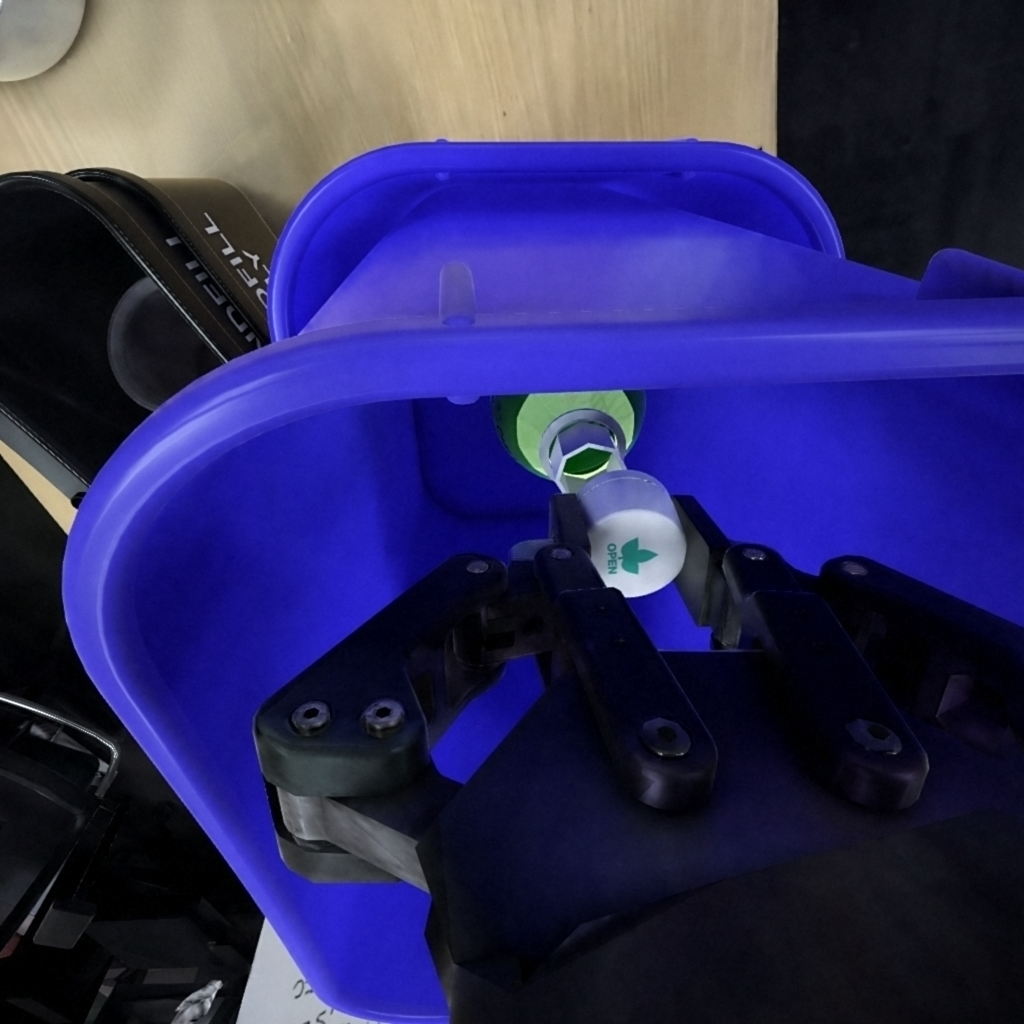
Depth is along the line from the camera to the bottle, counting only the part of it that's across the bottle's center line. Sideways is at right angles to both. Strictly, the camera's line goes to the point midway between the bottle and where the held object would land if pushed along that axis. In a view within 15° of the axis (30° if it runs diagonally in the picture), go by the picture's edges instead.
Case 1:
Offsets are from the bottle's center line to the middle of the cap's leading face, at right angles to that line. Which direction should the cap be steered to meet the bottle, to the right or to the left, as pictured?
It should be steered to the left.
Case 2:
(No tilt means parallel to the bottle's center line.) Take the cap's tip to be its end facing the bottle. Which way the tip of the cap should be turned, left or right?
It should be turned to the left.
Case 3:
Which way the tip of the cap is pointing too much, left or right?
It points too much to the right.
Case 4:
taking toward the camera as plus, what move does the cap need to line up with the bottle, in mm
-2 mm
